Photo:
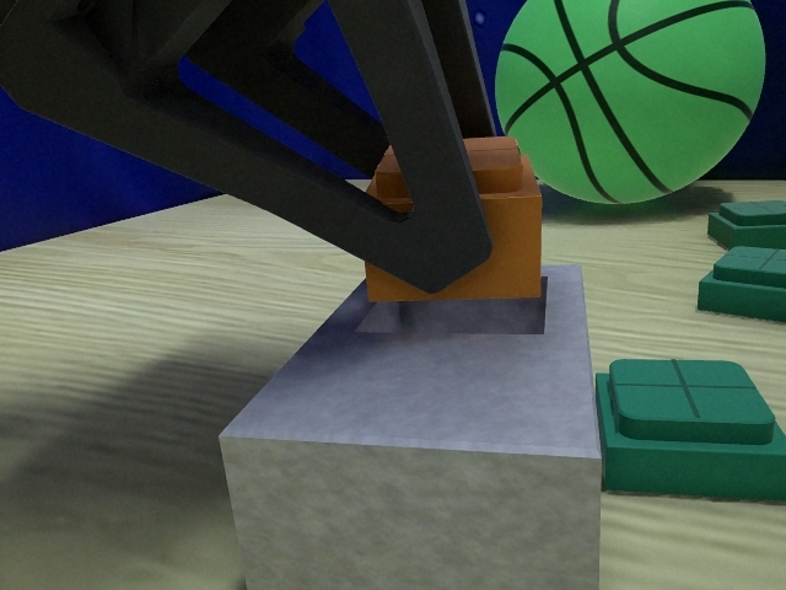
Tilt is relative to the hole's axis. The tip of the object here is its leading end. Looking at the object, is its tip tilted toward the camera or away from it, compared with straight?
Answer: away
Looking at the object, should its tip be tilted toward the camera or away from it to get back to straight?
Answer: toward
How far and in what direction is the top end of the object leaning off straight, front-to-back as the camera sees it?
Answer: 6° toward the camera
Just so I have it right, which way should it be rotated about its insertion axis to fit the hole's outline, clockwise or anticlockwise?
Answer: Clockwise
